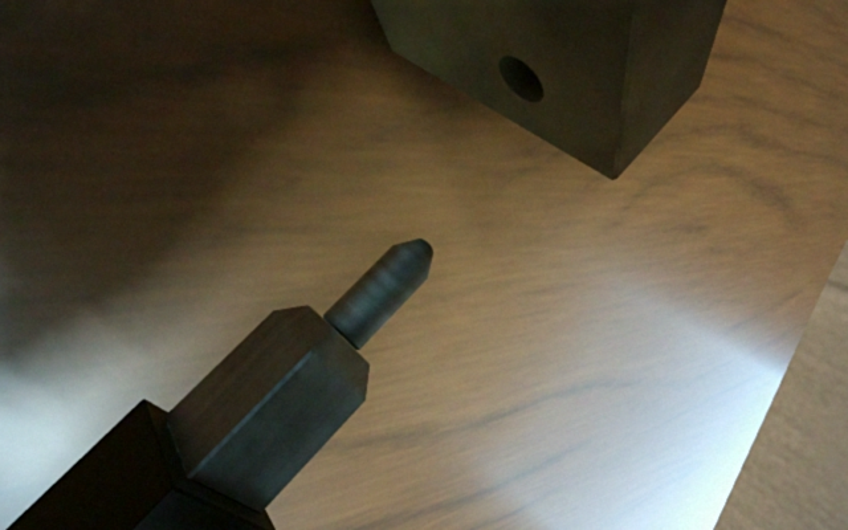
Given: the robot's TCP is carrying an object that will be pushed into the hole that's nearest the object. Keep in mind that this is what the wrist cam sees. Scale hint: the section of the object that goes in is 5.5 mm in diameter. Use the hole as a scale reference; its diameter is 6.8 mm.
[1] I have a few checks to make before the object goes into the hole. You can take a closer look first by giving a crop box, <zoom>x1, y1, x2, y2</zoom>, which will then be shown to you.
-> <zoom>260, 0, 750, 490</zoom>
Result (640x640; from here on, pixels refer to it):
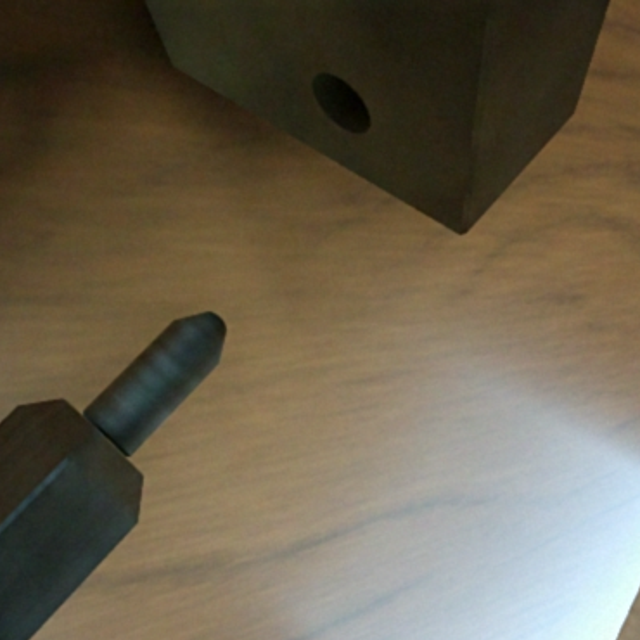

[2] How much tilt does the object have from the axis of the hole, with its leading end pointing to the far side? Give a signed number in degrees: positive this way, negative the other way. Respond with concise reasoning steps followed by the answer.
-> If it were straight, the object would be seen about 82° from end-on
It's seen about 76° from end-on
Its rear end leans 82 - 76 = 6° to the near side, so its leading end points to the far side
Answer: 6

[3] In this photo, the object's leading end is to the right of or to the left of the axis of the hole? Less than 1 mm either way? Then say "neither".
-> Right

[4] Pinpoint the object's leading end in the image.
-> (219, 318)

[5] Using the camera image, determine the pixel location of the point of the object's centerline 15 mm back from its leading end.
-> (95, 445)

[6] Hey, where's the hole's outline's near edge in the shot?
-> (353, 88)

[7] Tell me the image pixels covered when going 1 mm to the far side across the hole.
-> 5.5

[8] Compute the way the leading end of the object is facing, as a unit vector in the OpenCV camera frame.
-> [0.68, -0.70, 0.22]

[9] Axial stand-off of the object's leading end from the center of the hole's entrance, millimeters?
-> 22.1 mm

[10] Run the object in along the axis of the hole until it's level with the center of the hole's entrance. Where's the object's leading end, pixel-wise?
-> (384, 142)

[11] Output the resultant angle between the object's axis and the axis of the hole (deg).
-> 7°
